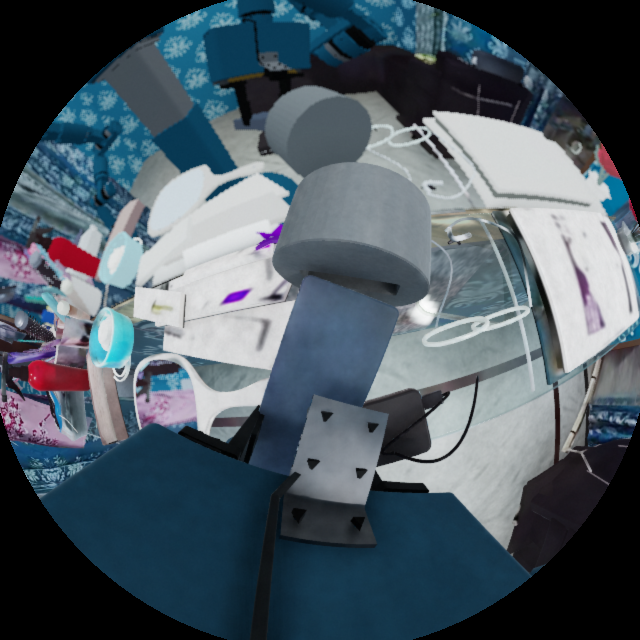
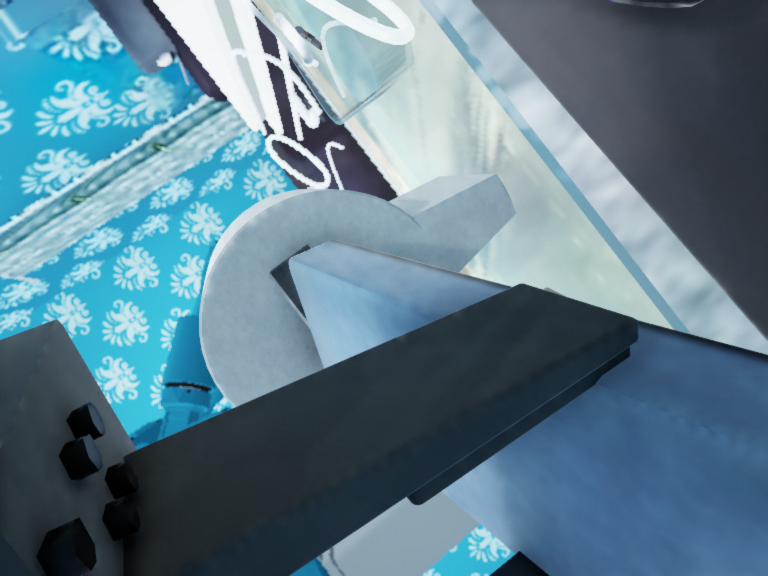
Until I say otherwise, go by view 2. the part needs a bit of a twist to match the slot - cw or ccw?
ccw

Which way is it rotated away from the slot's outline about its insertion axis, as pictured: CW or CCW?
CW

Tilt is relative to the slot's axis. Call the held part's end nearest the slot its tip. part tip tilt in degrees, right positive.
-15

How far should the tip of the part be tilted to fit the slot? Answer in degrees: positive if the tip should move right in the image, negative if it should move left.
+15°

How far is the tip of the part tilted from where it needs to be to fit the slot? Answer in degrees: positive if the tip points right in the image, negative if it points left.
-15°

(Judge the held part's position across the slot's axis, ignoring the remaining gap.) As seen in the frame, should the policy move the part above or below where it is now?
Below

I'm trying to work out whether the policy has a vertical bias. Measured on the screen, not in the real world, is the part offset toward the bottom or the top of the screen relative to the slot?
Top

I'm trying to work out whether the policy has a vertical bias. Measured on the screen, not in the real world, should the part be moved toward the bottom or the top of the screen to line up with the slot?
Bottom

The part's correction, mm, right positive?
4 mm

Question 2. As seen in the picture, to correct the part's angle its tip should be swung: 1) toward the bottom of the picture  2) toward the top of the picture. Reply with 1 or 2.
1

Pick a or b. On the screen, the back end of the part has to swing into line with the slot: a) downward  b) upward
b
